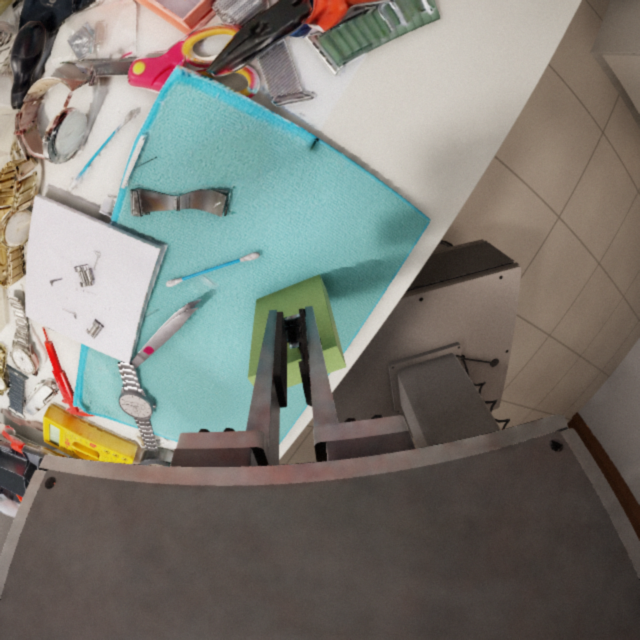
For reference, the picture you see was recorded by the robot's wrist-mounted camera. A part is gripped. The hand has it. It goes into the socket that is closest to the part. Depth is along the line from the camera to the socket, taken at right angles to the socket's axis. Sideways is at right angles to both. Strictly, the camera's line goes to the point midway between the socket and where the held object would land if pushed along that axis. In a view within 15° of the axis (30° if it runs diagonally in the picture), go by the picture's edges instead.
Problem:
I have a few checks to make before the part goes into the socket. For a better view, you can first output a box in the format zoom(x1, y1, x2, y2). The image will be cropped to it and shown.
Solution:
zoom(240, 300, 340, 400)
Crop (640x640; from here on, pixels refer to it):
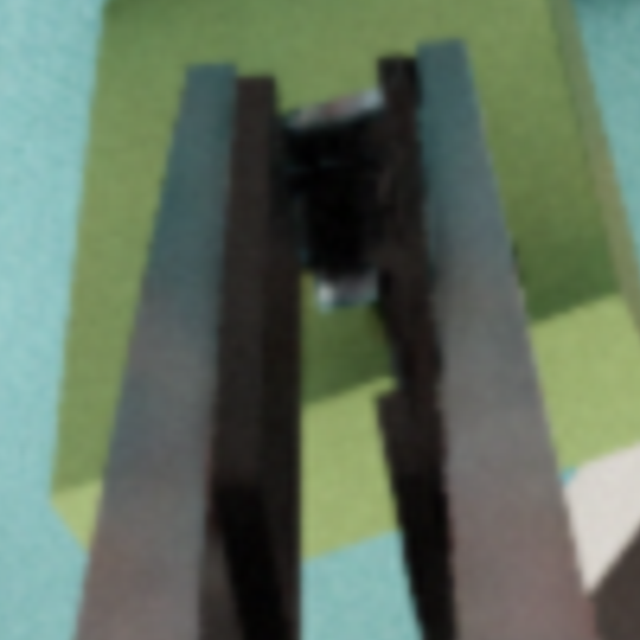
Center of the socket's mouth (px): (443, 297)
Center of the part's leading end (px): (365, 295)
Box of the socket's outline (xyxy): [364, 239, 521, 343]
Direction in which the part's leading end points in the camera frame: [0.19, 0.81, 0.56]
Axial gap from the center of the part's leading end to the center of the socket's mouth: 5 mm
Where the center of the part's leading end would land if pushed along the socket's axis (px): (390, 341)
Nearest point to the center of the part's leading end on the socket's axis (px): (418, 250)

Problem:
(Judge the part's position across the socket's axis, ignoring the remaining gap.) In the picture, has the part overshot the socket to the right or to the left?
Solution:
It has overshot to the left.

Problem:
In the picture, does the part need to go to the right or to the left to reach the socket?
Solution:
It needs to go to the right.

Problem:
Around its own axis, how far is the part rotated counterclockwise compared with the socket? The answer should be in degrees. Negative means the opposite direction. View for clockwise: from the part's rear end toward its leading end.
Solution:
+4

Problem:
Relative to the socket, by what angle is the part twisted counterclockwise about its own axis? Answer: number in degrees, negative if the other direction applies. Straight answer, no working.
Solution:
+4

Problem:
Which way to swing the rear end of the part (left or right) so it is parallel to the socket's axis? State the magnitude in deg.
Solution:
10° left
